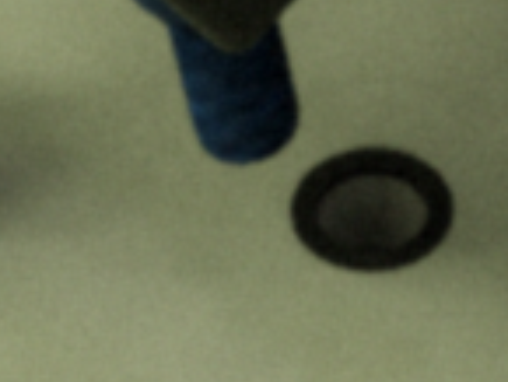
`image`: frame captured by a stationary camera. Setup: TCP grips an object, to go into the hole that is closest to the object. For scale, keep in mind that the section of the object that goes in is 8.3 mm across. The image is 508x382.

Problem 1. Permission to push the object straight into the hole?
Not yet. Swing the object's rear end 7° right and 4° away from the camera, pivoting on its bottom. Shift the object 9 mm right and 3 mm away from the camera. Then slide it straight in.
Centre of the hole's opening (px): [371, 209]
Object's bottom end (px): [247, 122]
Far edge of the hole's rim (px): [369, 166]
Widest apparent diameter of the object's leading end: 107 px
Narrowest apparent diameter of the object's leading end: 83 px
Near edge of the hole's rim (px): [374, 252]
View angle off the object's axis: 38°
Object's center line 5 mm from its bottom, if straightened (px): [245, 78]
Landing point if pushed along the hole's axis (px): [253, 237]
